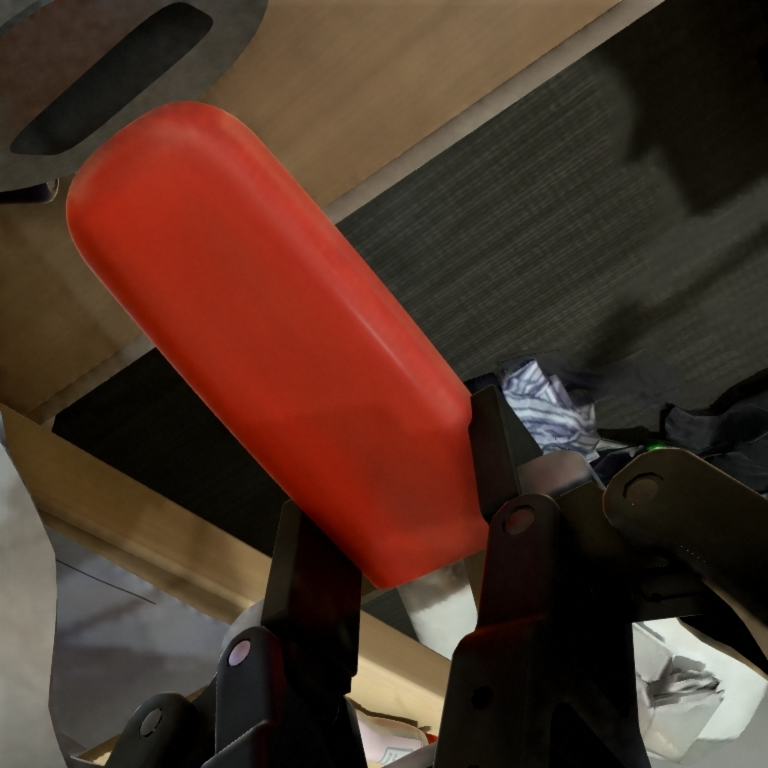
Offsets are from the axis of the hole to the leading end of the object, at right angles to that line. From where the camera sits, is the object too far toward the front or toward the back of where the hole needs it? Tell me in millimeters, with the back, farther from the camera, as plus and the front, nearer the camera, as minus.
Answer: -2.7 mm
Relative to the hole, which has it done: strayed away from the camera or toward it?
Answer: toward
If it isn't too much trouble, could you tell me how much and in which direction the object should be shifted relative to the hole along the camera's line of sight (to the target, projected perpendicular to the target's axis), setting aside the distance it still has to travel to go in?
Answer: 2.7 mm away from the camera
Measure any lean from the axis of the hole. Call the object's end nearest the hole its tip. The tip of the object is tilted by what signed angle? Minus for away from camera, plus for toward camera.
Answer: +16.3°
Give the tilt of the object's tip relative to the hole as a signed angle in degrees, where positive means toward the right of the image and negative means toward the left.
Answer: -6.4°
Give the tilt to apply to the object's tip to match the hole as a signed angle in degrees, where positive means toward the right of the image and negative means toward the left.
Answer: +6.4°
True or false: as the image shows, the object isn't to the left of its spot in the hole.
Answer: False
